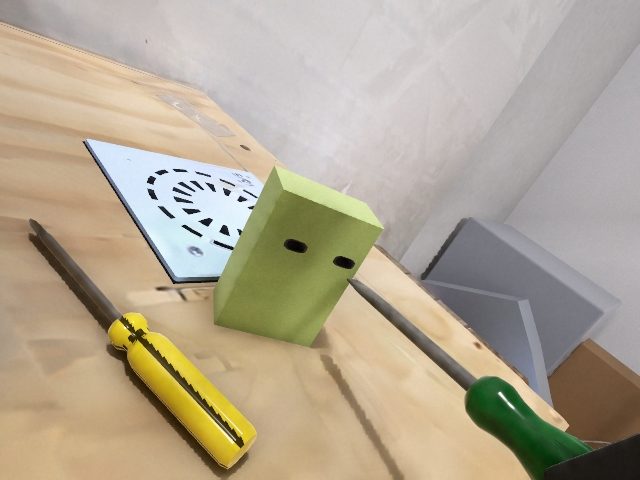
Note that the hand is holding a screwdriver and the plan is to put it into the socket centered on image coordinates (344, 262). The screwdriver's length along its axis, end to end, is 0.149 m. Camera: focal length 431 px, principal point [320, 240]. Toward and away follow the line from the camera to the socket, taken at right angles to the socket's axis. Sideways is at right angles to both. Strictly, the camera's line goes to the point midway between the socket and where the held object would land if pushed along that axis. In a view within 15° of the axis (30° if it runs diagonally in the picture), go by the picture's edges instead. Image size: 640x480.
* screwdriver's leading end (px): [352, 279]
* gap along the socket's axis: 2.3 mm

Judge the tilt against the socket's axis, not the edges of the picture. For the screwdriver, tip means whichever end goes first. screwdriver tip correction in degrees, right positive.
16

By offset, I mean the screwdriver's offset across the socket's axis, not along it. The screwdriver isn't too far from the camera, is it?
Yes, it is.
